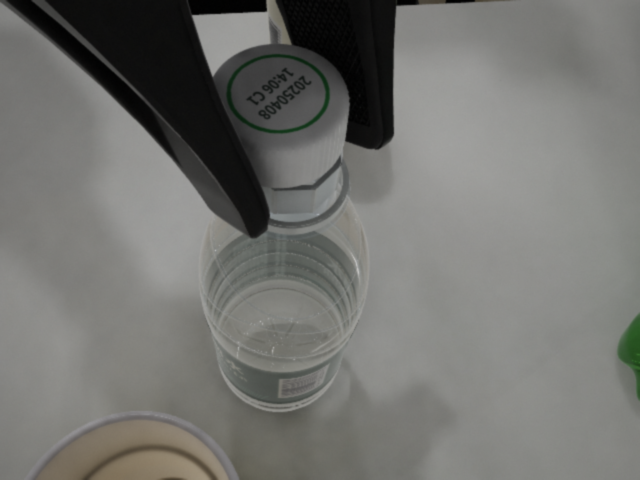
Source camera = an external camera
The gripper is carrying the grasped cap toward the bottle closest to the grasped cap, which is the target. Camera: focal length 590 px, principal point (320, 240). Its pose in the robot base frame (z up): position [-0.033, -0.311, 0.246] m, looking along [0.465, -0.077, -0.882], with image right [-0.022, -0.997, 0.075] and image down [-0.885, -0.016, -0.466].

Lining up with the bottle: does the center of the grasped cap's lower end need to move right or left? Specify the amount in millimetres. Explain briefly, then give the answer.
Leading end at (278, 133), bottle at (291, 147)
Gap along the axis ≈ 5.9 mm
Pushed straight on, it lands at (278, 148)
Its miss has a component of 13.4 px left
Scale that way ≈ 4.09 px/mm
Offset = 13.4 / 4.09 = 3.3 mm
=> right, 3.3 mm

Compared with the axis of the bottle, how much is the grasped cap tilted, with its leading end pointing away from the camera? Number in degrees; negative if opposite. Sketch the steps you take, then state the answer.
Leading end at (278, 133)
10 mm back along its center line: (278, 105)
If it were straight, that would be at (279, 105)
The difference has a component of 0.0 px away from the camera
At about 3.53 px/mm, that's 0.0 / 3.53 = 0.0 mm
Its top leans asin(0.0 / 10) = 0° that way
=> 0

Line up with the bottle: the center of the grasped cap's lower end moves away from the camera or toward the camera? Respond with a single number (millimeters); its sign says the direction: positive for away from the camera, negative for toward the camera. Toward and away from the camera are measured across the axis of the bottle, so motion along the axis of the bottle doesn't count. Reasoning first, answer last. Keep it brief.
Leading end at (278, 133), bottle at (291, 147)
Gap along the axis ≈ 5.9 mm
Pushed straight on, it lands at (278, 148)
Its miss has a component of 1.9 px toward the camera
Scale that way ≈ 3.32 px/mm
Offset = 1.9 / 3.32 = 0.6 mm
=> 0.6

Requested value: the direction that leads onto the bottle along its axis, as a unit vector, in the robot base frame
[0.00, 0.00, -1.00]

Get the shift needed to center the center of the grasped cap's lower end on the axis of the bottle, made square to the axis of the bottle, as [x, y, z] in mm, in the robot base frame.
[0.5, -3.3, 0.0]

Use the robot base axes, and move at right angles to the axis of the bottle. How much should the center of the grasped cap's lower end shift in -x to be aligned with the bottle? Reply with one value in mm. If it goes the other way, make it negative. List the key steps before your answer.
Move right ≈ 3.3 mm, along [-0.03, -1.00, 0.00]
Move away from the camera ≈ 0.6 mm, along [1.00, -0.03, 0.00]
x: 3.3 × -0.03 + 0.6 × 1.0 = 0.5 mm
=> -0.5
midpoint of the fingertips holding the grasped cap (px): (305, 177)
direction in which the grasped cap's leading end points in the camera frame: [-0.06, 0.47, 0.88]
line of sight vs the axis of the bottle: 37°
